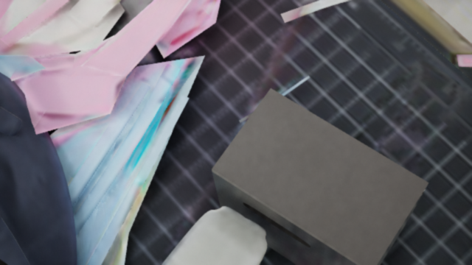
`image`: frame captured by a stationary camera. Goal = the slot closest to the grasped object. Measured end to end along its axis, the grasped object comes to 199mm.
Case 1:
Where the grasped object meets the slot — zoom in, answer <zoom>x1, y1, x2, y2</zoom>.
<zoom>140, 35, 370, 265</zoom>
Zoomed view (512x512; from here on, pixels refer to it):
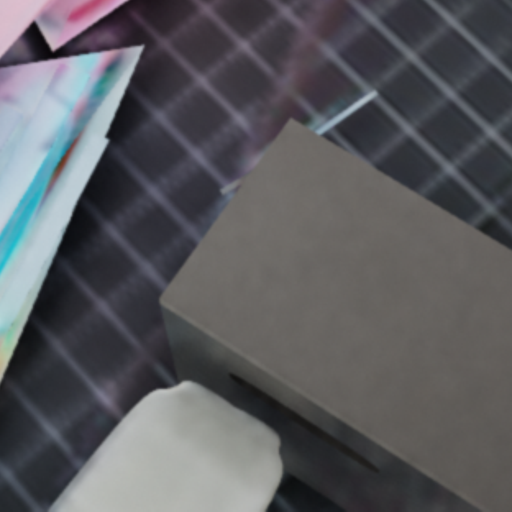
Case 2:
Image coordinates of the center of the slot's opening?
[303, 422]
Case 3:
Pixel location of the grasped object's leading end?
[235, 406]
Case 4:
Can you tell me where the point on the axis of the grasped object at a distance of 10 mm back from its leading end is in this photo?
[197, 458]
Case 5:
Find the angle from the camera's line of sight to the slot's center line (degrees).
78
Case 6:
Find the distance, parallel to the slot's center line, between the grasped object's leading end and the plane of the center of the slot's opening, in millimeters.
3 mm
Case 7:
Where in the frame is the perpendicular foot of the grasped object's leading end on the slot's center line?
[289, 442]
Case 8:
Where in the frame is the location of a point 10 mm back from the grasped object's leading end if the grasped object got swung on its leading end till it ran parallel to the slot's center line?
[195, 463]
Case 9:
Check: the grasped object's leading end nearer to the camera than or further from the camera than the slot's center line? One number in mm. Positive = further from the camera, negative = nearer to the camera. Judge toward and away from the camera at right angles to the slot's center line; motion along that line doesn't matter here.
2
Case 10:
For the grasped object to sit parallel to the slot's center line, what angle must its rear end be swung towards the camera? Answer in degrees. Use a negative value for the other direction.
-15
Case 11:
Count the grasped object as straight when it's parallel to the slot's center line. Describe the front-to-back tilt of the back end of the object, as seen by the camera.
Leaning toward the camera
